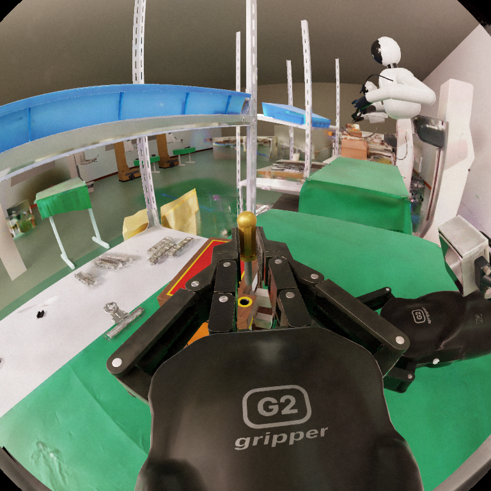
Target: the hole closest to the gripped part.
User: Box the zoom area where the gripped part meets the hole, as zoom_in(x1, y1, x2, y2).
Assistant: zoom_in(210, 230, 310, 330)
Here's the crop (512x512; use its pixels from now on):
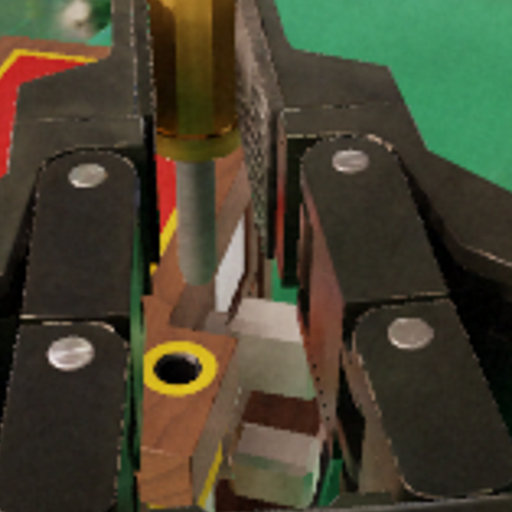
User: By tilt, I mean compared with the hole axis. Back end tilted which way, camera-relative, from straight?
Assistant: Away from the camera.
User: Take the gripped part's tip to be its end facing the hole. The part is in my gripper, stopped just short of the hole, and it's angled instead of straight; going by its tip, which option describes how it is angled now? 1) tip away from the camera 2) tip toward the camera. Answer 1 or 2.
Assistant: 2
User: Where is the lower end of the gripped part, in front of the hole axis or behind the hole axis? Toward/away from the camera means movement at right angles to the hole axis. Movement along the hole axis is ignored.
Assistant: in front
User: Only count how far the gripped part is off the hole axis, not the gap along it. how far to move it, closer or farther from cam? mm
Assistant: farther, 1.7 mm
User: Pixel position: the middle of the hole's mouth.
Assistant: (177, 367)
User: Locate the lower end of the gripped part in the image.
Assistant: (198, 279)
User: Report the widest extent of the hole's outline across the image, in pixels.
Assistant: 43
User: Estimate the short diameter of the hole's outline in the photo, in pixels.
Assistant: 29
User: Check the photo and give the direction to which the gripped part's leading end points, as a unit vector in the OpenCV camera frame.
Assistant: [0.03, 0.92, 0.39]
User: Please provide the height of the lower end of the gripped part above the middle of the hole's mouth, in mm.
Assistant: 20.4
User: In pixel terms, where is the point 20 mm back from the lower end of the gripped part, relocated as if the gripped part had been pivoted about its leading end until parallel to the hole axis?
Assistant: (194, 174)
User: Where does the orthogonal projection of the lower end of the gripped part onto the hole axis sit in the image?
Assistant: (172, 274)
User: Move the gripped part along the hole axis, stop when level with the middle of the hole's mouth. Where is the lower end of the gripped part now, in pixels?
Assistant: (201, 373)
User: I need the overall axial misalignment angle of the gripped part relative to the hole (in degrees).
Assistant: 7
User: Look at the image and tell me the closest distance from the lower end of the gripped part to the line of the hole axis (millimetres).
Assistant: 4.3
